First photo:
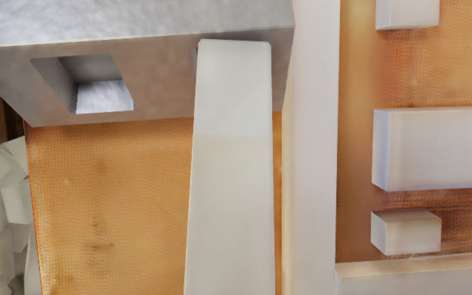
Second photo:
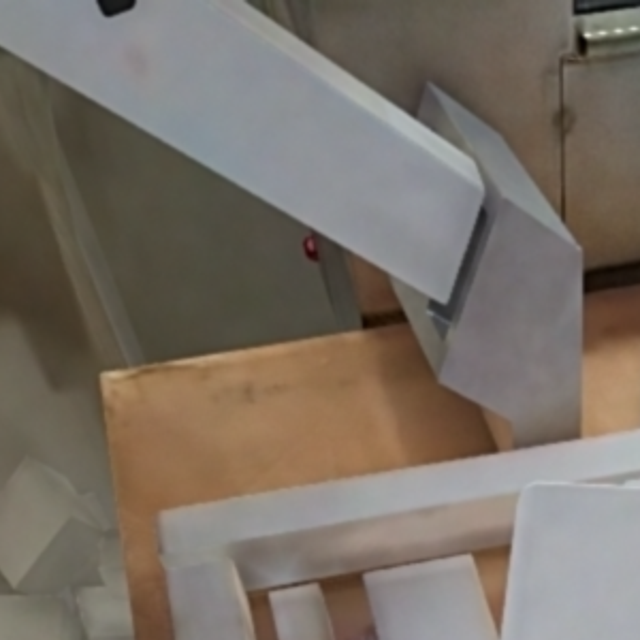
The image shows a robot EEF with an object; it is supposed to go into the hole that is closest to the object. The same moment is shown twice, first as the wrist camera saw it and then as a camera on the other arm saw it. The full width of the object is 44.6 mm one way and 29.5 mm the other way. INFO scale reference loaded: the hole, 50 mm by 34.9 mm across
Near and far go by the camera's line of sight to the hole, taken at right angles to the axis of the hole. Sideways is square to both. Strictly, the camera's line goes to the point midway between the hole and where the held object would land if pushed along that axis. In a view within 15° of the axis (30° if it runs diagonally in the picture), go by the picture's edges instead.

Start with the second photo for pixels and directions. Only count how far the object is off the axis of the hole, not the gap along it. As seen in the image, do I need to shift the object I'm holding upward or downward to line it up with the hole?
downward
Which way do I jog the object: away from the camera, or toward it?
away
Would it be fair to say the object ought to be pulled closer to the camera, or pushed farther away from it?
pushed
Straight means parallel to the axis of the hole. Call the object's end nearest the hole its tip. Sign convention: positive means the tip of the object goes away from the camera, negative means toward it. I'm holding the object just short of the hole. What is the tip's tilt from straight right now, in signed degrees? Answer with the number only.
-5
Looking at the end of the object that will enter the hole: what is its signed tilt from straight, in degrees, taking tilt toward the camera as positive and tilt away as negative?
5°
